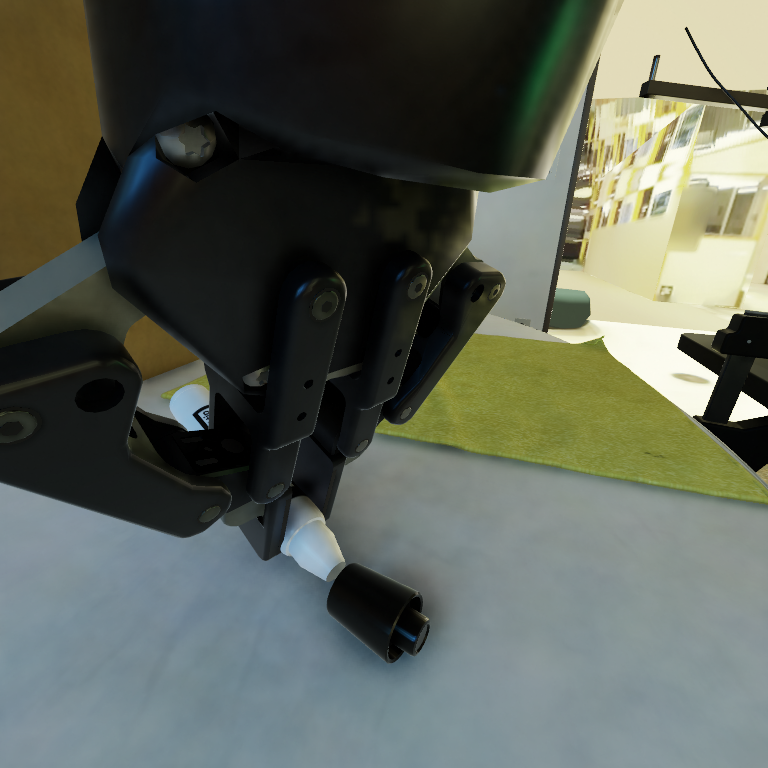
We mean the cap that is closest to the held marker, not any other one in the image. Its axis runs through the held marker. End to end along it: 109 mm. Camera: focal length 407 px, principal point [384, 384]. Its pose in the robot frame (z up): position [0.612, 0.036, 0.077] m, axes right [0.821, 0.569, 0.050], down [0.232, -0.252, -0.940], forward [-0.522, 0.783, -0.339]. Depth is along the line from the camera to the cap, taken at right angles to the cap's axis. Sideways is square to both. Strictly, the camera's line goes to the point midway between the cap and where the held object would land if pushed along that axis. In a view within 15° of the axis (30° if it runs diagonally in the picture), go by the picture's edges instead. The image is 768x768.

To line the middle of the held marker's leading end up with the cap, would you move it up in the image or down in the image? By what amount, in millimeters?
down, 2.8 mm
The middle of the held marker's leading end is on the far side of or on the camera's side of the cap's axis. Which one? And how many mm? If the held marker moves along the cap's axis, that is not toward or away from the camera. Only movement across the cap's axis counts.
far side, 0.5 mm
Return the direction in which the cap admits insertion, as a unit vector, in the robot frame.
[1.00, 0.00, 0.00]
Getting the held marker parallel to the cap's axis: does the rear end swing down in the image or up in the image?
down
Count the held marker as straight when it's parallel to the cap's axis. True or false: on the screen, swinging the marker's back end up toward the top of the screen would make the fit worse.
True
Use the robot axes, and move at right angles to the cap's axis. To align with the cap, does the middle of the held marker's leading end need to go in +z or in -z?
-z
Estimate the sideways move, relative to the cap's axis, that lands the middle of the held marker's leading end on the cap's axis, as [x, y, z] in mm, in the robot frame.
[0.0, -2.5, -1.2]
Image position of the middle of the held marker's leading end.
[336, 571]
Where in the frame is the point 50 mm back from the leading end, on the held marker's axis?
[255, 477]
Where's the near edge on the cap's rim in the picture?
[334, 582]
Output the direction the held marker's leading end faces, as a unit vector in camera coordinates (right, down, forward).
[0.69, 0.49, -0.54]
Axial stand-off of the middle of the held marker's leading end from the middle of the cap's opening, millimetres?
5.5 mm
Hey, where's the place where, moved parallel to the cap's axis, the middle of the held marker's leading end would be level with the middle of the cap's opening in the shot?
[349, 579]
